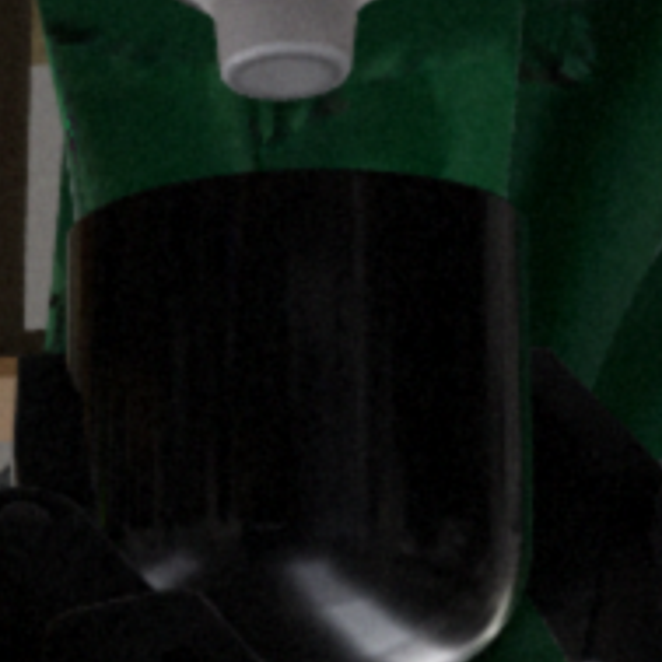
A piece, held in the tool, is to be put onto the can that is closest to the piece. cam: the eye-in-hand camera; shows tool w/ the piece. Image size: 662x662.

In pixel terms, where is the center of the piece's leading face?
[289, 241]

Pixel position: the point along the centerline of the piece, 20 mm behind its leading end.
[291, 406]

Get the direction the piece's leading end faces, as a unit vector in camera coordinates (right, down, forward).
[0.02, -0.99, 0.15]

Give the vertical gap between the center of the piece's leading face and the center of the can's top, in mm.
20.0

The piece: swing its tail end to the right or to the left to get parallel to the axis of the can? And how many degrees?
0°

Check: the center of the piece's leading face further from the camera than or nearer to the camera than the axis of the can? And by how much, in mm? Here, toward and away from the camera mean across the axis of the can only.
1.5 mm further

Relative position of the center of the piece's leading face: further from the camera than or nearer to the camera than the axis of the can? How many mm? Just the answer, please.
1.5 mm further

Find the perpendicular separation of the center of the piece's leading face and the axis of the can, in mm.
1.6
